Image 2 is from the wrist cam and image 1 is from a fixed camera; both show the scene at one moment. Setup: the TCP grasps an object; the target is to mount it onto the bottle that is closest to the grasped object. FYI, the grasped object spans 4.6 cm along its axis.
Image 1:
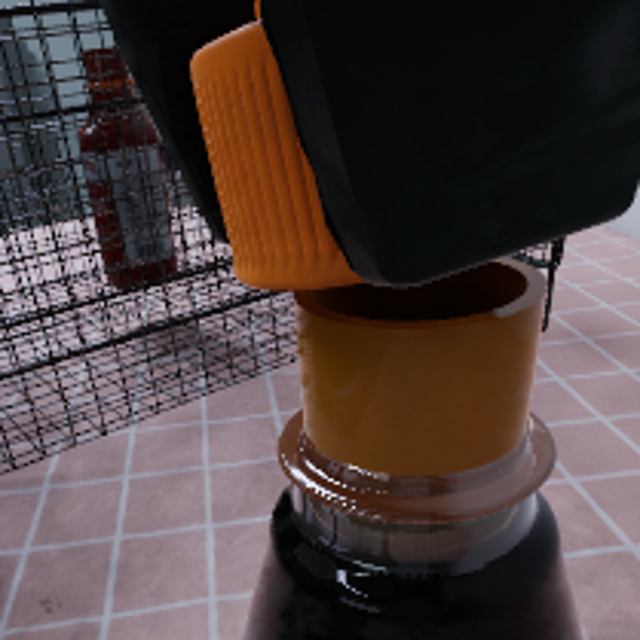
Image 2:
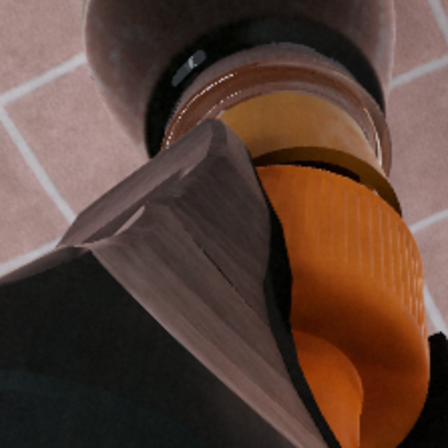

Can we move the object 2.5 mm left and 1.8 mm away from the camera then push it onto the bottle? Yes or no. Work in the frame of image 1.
No. That move goes the wrong way. Tilt the object's tail end 10 degrees right and 3 degrees towards the camera, pivoting on its leading end. Shift the object 2.5 mm right and 1.8 mm away from the camera. Then guide it straight on.
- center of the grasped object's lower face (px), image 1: (390, 238)
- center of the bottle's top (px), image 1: (415, 283)
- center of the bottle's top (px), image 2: (297, 240)
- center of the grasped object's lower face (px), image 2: (285, 282)
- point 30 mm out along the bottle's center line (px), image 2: (343, 411)
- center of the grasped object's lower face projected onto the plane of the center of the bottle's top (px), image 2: (279, 257)
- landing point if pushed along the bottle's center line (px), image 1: (390, 290)
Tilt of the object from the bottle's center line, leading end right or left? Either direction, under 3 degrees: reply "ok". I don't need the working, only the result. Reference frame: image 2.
right
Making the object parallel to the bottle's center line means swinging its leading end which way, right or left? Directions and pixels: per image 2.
left
